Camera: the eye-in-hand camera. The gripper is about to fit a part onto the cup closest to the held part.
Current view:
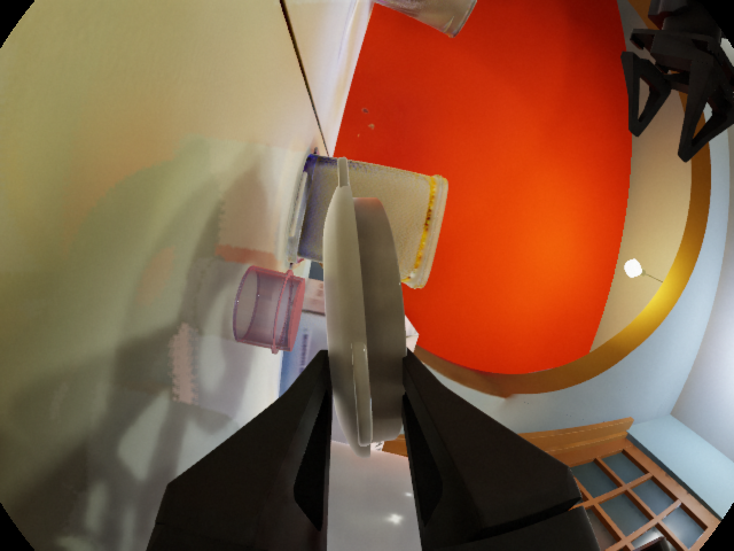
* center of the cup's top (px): [297, 315]
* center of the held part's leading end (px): [330, 322]
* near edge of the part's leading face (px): [324, 323]
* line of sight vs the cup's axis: 85°
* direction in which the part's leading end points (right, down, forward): [-0.99, 0.06, -0.09]
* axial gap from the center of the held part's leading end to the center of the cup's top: 18.0 mm
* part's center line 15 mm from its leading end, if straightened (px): [359, 327]
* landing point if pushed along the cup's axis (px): [296, 315]

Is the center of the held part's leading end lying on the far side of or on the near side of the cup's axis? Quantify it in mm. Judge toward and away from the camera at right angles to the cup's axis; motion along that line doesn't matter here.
Can't tell exactly from this view: probably between 8.0 mm to the near side and 19.0 mm to the far side. I'd look again from closer, or from another side.

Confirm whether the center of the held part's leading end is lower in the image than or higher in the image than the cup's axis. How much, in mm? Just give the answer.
lower, 0.5 mm

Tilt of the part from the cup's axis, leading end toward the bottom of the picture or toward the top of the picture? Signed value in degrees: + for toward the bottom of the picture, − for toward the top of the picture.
14

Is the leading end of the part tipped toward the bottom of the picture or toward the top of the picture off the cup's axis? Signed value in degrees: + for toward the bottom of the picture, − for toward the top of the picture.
14

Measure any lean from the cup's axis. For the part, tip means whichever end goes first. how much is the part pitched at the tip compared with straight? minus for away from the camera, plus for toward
-3°

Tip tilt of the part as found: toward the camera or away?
As found, the tip is tilted 3° away from the camera.
